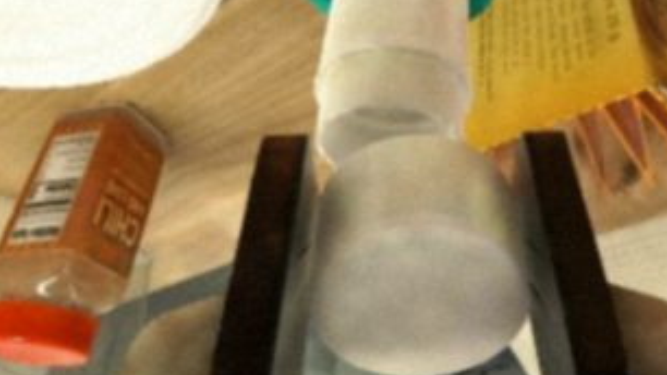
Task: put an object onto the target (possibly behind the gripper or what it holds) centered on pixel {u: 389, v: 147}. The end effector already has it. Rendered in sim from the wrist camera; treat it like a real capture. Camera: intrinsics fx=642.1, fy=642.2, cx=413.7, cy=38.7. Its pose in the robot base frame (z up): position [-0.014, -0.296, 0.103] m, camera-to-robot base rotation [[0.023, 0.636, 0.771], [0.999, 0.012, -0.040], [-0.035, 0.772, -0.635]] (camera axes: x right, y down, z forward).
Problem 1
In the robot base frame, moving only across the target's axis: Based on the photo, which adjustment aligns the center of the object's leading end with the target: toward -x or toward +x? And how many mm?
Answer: +x, 9.3 mm

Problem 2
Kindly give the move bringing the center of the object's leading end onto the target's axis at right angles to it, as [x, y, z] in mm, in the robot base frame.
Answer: [9.3, -6.2, 0.0]

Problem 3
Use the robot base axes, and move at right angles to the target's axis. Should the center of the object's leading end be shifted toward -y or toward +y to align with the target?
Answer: -y

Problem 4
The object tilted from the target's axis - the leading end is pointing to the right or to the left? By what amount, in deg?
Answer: Left, 3 degrees

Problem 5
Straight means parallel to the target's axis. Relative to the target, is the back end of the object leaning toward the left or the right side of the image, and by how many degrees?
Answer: Toward the right side, 3 degrees

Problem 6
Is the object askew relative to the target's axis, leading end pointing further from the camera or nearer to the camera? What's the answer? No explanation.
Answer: Further

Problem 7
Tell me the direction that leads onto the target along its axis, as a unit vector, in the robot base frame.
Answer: [0.00, 0.00, -1.00]

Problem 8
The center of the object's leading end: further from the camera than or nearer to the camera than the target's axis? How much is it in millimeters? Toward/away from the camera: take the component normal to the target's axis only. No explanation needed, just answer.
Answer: Nearer, 9.7 mm

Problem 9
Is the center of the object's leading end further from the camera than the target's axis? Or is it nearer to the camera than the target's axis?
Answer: Nearer
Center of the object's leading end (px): [416, 210]
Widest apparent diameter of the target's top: 150 px
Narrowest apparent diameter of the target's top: 76 px
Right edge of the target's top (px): [464, 151]
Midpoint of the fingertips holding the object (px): [415, 158]
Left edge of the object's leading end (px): [319, 209]
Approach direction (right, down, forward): [0.03, -0.77, 0.64]
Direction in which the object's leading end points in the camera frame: [-0.02, -0.50, 0.87]
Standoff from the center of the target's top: 17.5 mm
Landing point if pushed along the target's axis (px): [419, 122]
